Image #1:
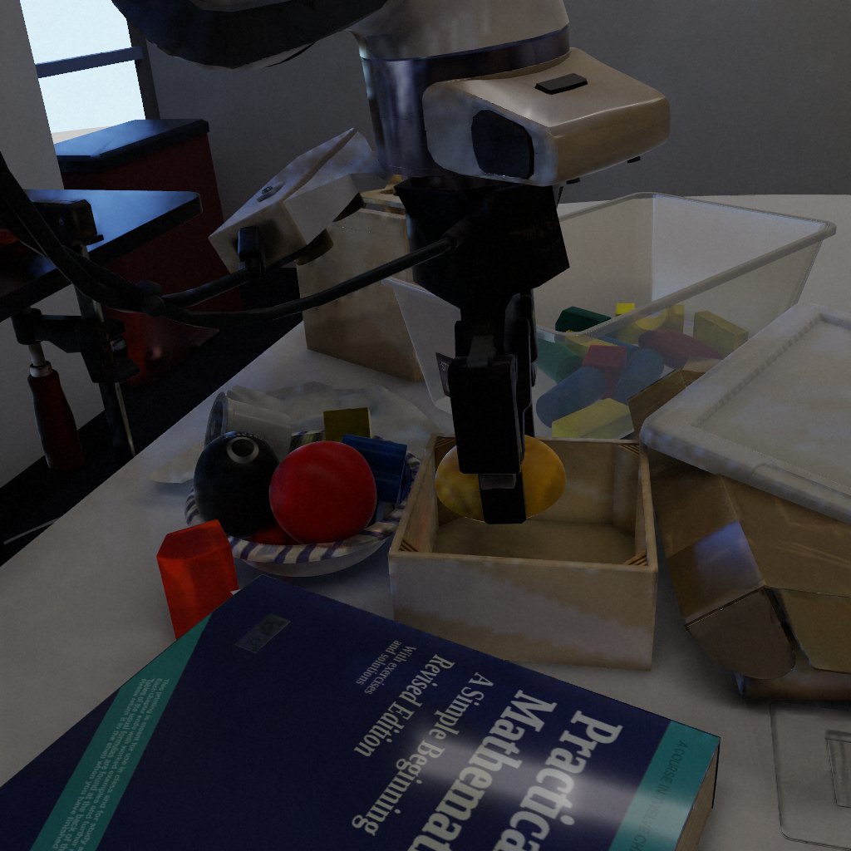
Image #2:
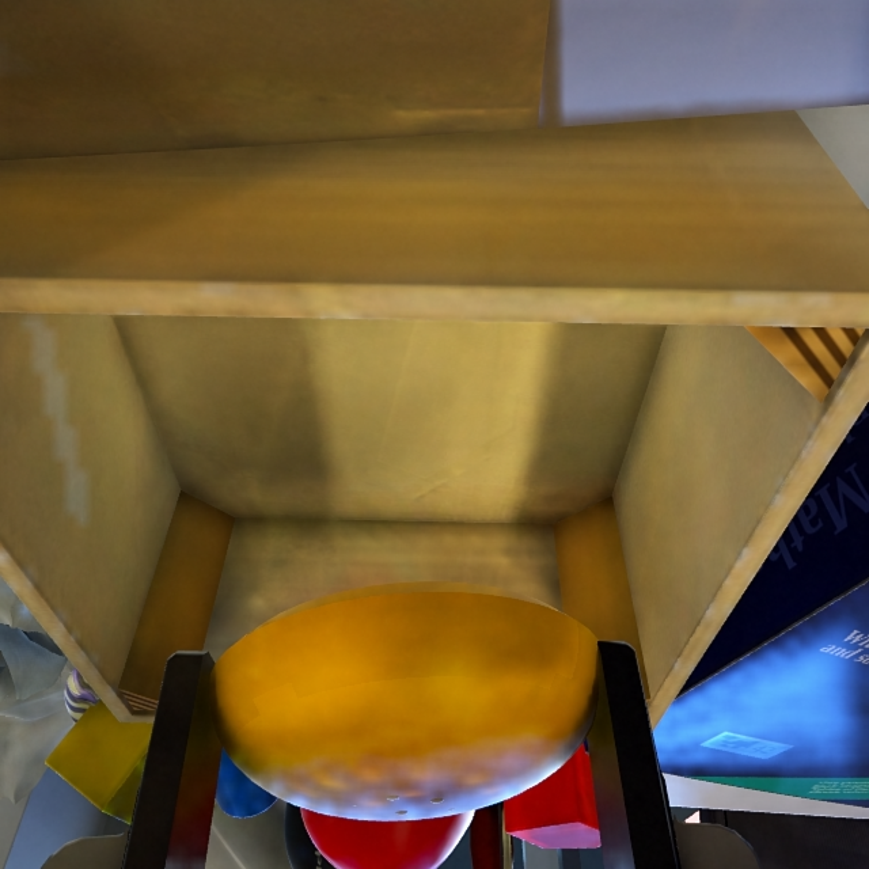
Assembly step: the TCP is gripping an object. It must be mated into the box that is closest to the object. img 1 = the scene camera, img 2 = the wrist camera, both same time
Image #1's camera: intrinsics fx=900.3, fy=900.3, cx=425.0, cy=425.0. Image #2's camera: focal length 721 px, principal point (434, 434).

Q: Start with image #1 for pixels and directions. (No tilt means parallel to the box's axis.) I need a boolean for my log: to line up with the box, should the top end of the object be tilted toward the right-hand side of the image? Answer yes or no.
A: yes
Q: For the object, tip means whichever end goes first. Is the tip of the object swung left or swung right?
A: It's swung right.
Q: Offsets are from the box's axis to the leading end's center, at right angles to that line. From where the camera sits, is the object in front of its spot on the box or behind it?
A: in front
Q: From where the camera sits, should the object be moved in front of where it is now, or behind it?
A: behind
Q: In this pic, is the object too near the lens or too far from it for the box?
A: Too near
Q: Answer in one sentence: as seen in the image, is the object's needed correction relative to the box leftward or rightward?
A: Its needed correction is rightward.
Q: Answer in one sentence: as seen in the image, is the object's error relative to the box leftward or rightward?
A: Its error is leftward.
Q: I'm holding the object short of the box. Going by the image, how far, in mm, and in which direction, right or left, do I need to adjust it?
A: 15.4 mm, right
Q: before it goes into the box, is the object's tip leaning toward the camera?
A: no
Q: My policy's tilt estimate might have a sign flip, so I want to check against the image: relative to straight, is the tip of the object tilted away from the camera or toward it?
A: The tip is tilted away from the camera.
